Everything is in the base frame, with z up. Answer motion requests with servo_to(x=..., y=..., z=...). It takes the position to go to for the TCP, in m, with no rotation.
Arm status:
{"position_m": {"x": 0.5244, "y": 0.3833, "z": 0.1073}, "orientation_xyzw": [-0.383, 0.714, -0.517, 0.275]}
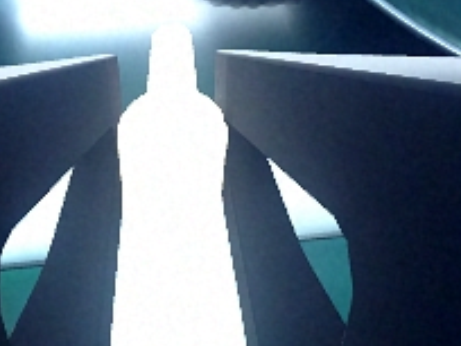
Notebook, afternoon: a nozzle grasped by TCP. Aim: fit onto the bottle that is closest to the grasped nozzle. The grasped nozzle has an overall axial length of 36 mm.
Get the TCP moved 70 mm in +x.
servo_to(x=0.5944, y=0.3833, z=0.1073)
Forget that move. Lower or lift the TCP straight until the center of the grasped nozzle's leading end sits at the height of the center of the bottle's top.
servo_to(x=0.5244, y=0.3833, z=0.0818)
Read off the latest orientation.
[-0.383, 0.714, -0.517, 0.275]
